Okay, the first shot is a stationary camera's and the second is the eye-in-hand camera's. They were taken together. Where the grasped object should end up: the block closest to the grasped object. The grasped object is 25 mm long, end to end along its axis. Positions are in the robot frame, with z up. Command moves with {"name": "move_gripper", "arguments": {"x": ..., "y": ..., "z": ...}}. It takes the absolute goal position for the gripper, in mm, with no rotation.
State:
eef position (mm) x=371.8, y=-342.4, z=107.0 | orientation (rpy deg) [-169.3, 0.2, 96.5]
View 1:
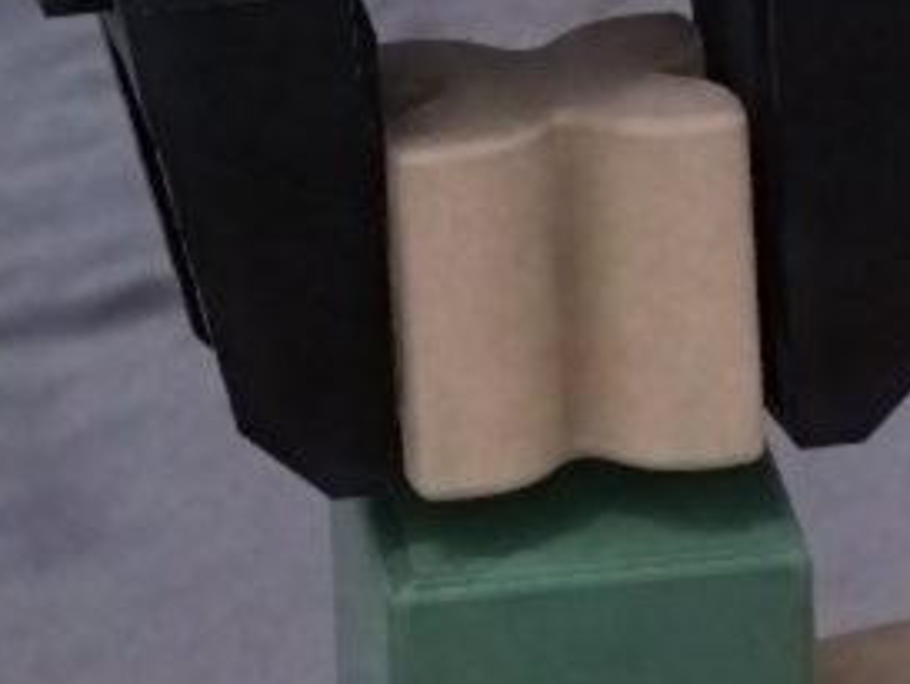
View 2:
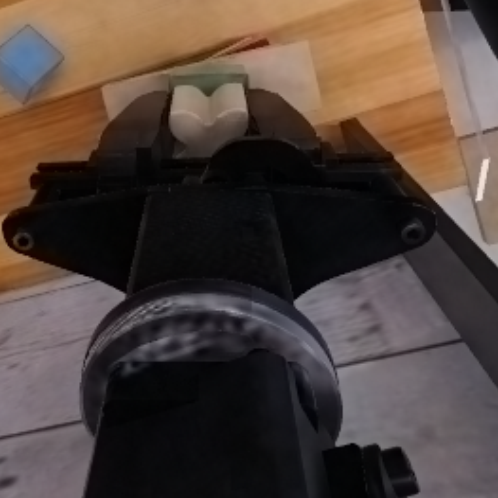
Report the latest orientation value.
[-169.3, 0.2, 96.5]
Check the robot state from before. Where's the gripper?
x=371.8, y=-342.4, z=107.0
